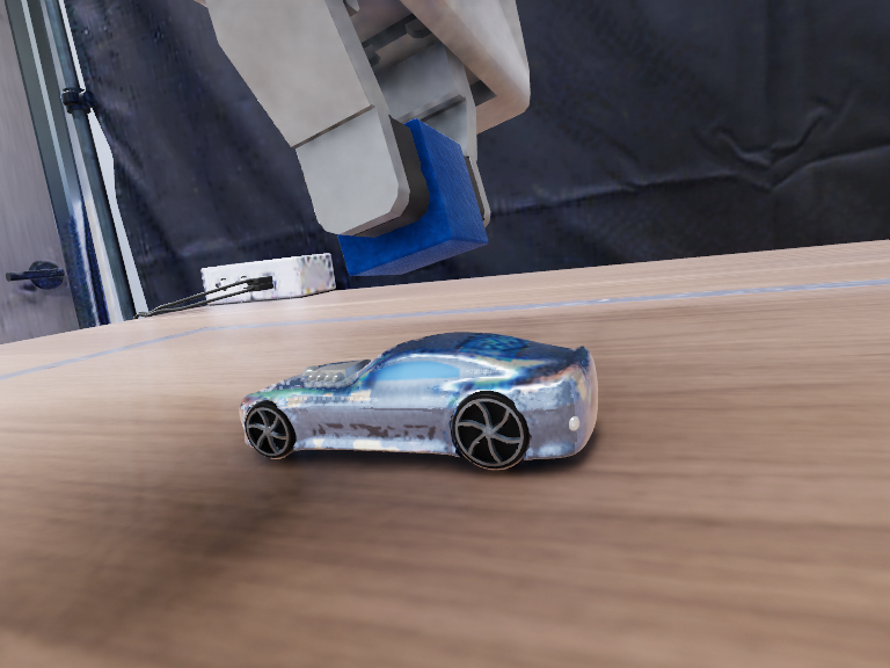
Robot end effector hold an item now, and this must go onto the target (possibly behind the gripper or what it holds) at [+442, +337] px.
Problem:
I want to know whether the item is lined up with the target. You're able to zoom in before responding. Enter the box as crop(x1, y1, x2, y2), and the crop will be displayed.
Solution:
crop(270, 190, 530, 450)
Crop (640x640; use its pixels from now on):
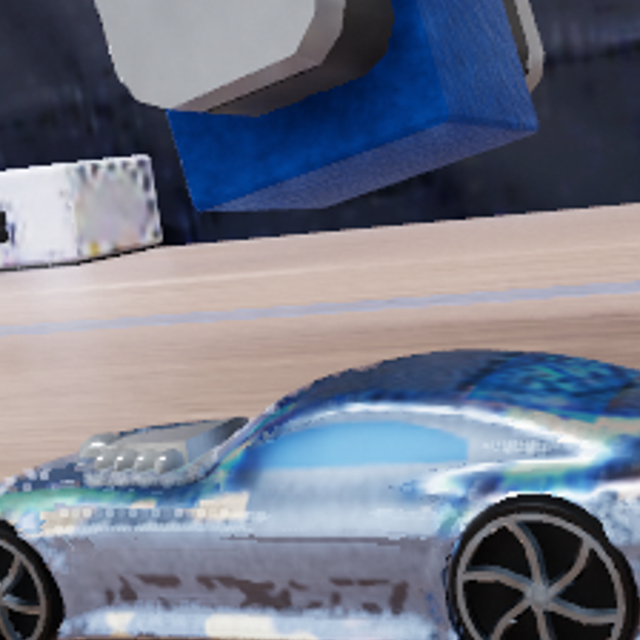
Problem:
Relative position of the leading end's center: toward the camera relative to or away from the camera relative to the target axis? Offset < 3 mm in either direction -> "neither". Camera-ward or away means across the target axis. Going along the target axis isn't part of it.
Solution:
Away
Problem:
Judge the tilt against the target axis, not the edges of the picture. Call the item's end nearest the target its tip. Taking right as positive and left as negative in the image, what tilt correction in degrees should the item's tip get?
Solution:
-9.4°
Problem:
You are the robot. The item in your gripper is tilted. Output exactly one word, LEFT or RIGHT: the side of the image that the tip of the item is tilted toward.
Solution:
RIGHT
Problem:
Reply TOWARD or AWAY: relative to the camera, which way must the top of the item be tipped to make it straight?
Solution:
TOWARD
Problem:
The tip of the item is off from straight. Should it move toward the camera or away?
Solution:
away
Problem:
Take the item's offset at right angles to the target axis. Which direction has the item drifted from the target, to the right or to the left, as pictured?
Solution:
It has drifted to the left.
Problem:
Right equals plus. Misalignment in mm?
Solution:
-2.2 mm
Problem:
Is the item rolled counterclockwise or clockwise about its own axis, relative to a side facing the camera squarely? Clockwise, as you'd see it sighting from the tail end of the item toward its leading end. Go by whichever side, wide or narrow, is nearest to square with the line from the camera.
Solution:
Clockwise
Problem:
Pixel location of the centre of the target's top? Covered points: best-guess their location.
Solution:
(425, 362)
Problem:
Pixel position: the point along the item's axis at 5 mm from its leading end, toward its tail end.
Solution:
(361, 118)
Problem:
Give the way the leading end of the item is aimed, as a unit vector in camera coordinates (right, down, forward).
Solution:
[0.28, 0.96, 0.01]
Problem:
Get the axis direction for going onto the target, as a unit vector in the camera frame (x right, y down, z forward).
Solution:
[0.12, 0.98, 0.16]
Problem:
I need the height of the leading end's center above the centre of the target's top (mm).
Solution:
15.4
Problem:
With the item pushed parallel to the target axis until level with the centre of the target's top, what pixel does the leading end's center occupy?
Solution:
(397, 336)
